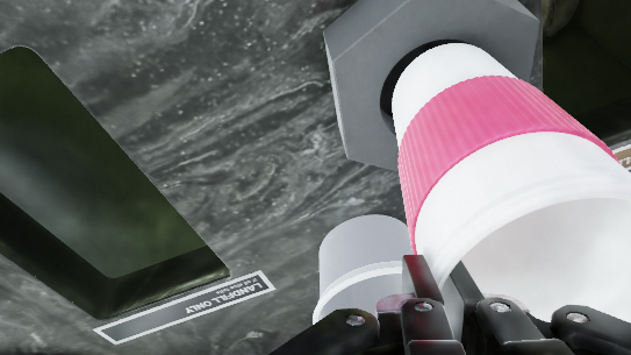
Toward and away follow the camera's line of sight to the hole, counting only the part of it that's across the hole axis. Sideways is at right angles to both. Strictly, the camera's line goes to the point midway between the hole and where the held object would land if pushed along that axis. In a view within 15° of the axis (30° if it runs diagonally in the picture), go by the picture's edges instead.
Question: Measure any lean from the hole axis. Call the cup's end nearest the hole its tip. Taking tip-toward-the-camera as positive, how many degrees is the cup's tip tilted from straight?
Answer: -8 degrees
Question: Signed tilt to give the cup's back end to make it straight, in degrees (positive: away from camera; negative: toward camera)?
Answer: +8°
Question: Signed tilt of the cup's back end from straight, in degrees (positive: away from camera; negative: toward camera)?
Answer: -8°
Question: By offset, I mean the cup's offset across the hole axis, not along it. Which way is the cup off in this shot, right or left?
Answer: It's off to the right.
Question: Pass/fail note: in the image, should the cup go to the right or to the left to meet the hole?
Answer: To the left
